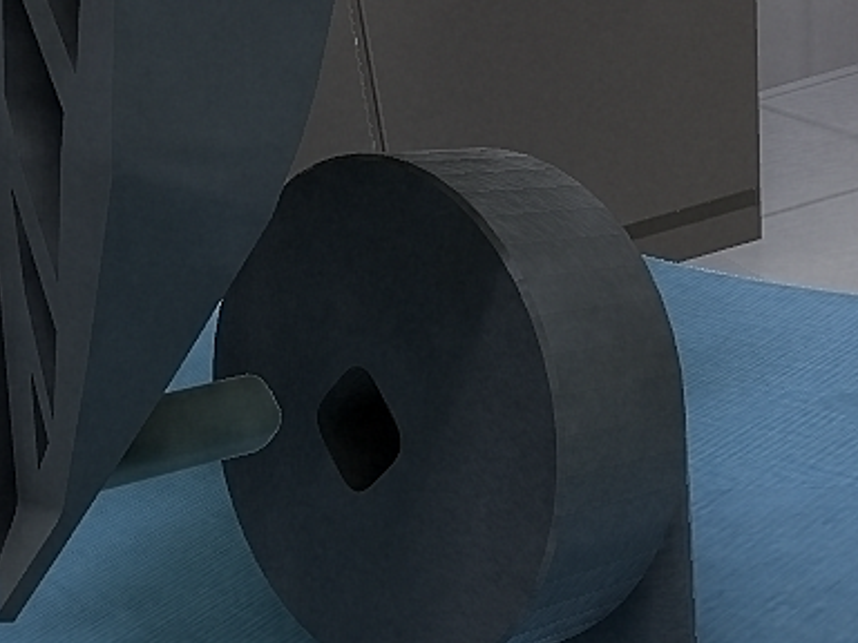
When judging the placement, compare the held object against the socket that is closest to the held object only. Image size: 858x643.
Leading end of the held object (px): (263, 410)
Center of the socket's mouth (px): (357, 429)
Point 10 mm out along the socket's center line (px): (284, 444)
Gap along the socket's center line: 13.6 mm
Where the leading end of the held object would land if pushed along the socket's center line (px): (364, 392)
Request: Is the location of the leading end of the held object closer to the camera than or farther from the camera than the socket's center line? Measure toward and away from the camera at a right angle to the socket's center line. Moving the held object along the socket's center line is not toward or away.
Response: Closer
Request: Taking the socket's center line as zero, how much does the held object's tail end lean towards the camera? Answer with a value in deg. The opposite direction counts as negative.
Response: 1
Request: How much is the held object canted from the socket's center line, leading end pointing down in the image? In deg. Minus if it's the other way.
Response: -3
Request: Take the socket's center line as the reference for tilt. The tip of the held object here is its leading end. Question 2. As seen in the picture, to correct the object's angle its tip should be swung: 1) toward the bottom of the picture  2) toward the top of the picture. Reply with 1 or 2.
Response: 1
